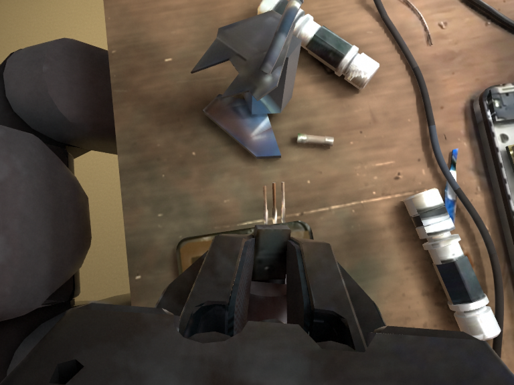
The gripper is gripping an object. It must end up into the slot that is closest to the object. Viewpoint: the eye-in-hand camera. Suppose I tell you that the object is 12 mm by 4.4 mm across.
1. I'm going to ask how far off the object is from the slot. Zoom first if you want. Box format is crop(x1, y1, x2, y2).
crop(210, 160, 350, 300)
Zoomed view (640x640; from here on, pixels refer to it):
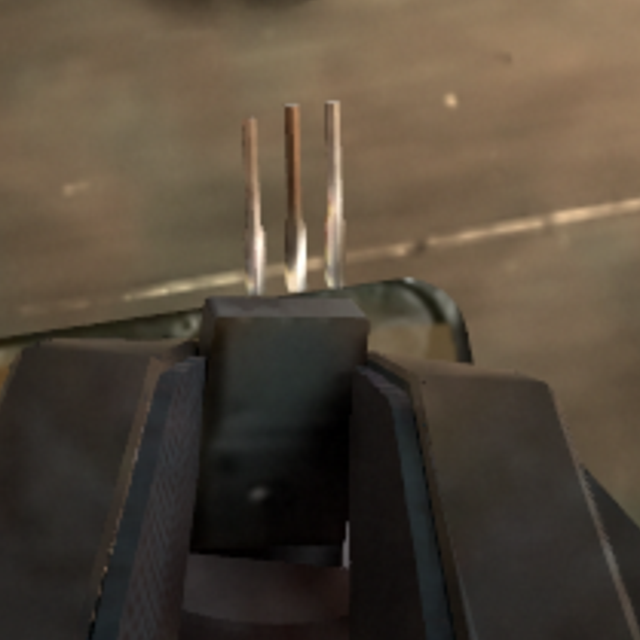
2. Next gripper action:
Twist the object 14.7 degrees clockwise, as seen from its tail end. Then guide it straight in.
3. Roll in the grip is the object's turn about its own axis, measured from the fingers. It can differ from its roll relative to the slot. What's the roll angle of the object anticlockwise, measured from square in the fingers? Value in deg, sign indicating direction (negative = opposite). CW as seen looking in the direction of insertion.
+13.4
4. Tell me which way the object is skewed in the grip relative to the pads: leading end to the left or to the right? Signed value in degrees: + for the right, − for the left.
-1.0
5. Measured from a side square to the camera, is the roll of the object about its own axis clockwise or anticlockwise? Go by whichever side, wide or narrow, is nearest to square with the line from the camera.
Anticlockwise
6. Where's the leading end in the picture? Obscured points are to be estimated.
(258, 533)
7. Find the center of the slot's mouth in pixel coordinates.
(254, 543)
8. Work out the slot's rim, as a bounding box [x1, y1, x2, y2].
[163, 519, 343, 567]
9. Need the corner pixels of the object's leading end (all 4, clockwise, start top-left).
(173, 520), (330, 518), (345, 545), (183, 549)
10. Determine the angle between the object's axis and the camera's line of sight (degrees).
64.2
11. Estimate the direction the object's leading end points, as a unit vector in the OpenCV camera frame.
[-0.07, 0.98, 0.20]
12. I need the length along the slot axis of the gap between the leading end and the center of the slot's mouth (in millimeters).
1
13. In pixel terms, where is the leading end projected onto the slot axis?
(255, 534)
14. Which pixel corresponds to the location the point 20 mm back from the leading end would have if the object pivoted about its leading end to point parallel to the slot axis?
(278, 266)
